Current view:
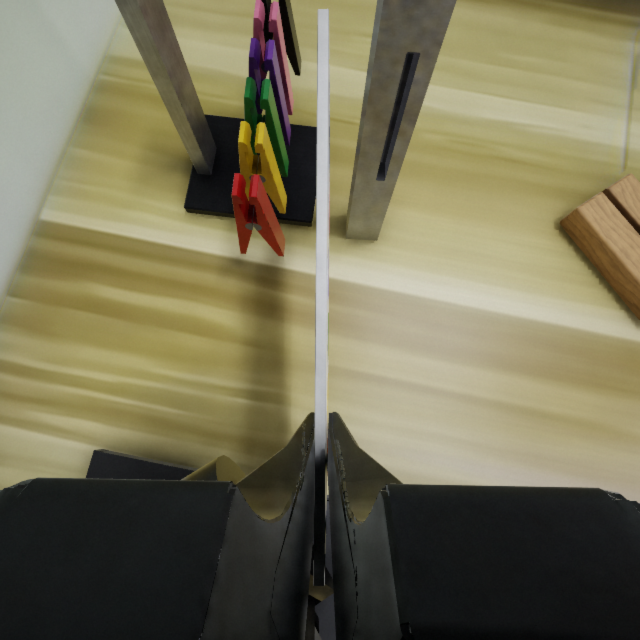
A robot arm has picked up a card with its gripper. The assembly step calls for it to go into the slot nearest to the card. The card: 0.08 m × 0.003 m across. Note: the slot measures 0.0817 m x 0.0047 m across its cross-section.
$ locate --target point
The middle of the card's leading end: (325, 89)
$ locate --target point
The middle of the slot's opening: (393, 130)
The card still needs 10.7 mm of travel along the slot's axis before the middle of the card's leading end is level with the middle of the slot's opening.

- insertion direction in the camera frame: [0.06, -0.97, 0.23]
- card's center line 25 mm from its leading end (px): (324, 159)
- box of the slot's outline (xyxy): [375, 51, 420, 180]
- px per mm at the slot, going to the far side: 1.5
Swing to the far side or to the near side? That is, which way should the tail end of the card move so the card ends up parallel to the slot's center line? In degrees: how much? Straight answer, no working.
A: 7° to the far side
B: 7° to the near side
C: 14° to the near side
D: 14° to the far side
C
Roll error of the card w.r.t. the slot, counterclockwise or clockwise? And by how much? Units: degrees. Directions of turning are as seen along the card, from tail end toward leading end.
1° counterclockwise
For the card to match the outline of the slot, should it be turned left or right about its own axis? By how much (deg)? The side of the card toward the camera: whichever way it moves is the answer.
1° right
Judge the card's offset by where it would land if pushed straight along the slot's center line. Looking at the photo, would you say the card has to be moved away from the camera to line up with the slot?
Yes
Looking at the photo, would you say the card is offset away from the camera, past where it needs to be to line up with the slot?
No
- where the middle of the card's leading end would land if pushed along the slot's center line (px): (327, 63)
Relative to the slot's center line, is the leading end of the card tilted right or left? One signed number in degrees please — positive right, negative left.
-2
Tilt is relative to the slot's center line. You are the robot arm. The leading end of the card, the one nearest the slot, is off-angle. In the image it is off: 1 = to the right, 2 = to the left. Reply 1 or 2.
2
